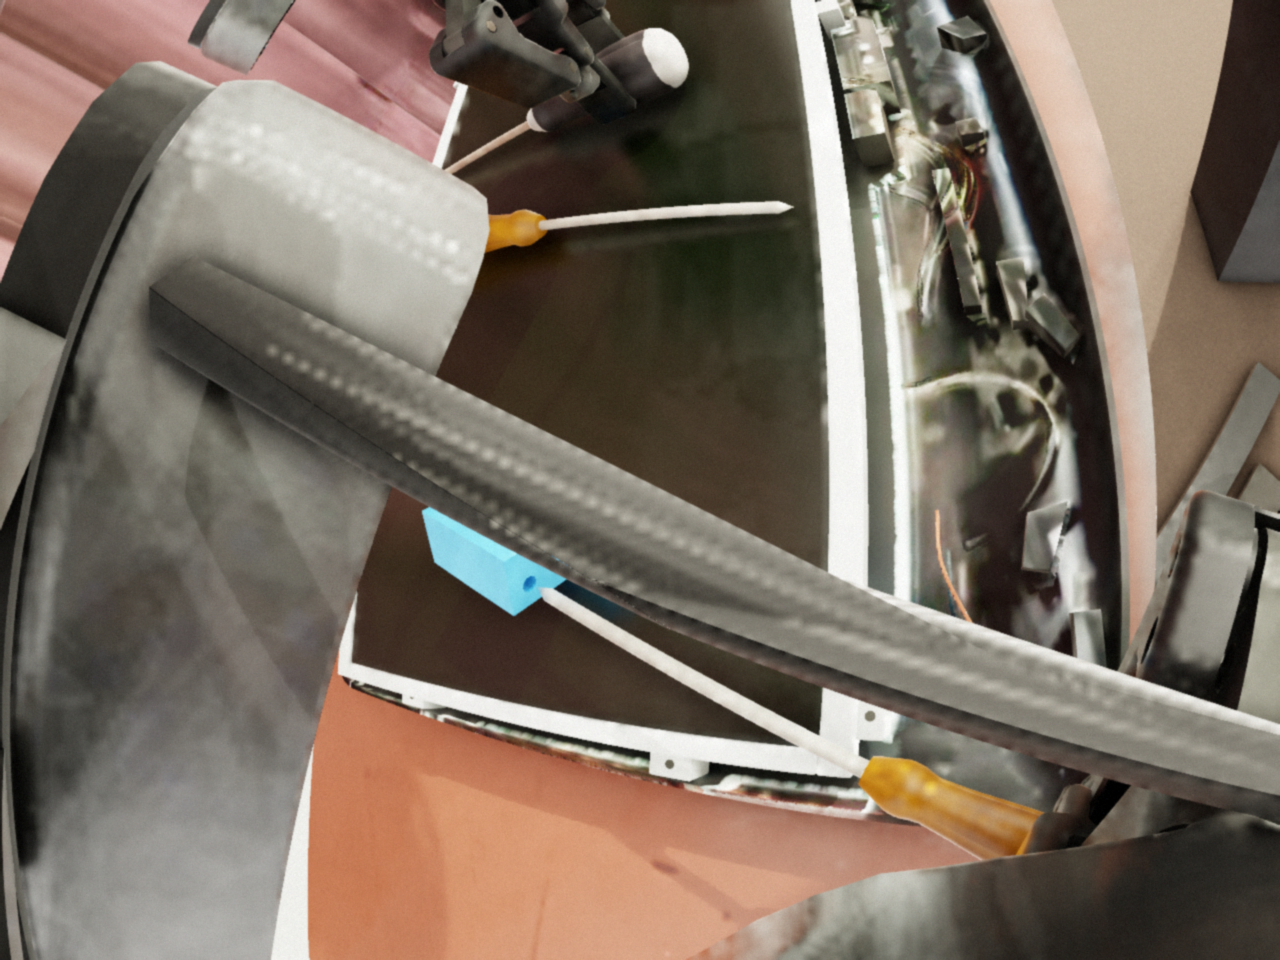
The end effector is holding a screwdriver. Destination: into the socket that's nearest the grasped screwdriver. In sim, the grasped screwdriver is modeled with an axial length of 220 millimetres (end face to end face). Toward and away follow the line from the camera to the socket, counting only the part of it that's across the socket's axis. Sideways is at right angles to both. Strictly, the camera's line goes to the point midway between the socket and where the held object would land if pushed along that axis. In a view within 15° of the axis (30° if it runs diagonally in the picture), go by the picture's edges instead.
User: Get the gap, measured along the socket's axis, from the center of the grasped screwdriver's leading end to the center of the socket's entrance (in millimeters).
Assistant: 0
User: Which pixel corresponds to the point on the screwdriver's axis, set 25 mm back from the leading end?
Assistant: [590, 619]
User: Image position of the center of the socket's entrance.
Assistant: [529, 584]
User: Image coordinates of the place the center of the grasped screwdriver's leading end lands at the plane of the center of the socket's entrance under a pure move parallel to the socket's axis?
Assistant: [535, 586]
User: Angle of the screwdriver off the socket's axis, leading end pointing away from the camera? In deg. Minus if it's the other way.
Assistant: 1
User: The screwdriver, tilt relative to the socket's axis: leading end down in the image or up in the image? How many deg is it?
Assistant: 1° up
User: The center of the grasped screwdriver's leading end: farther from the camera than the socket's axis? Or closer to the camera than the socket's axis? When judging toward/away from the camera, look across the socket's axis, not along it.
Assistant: farther
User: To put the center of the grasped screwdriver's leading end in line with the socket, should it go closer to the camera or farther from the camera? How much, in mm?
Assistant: 4 mm closer
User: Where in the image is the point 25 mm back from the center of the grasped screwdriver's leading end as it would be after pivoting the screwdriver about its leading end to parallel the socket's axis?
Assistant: [591, 619]
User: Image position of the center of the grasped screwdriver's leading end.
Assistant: [536, 587]
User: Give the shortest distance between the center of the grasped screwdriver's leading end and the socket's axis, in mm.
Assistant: 4
